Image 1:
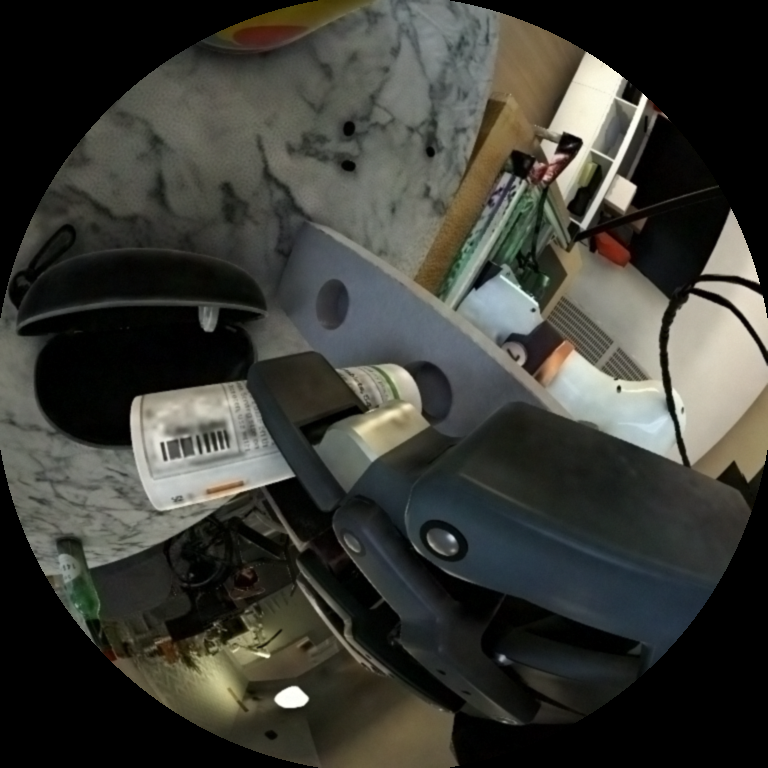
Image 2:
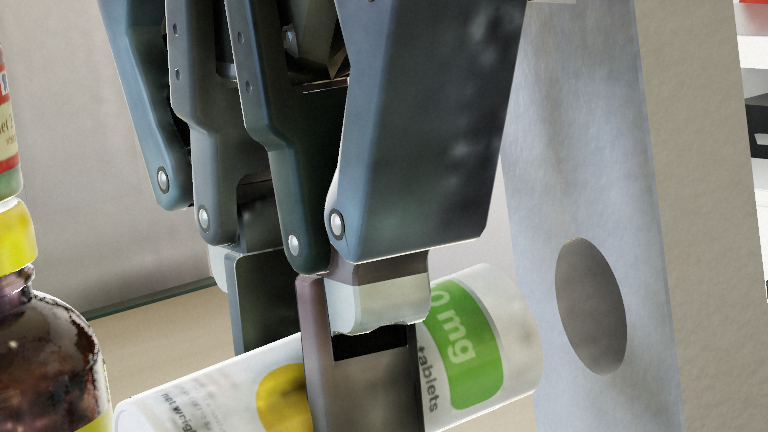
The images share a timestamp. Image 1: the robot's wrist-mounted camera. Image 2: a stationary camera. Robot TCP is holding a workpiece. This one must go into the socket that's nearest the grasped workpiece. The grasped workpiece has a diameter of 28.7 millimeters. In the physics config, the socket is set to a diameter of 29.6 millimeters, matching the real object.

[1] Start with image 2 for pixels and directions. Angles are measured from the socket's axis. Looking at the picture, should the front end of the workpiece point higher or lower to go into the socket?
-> lower
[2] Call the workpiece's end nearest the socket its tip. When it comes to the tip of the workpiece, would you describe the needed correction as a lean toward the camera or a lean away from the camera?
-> Toward
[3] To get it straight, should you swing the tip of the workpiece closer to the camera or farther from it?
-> closer
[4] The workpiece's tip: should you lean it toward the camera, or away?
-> toward
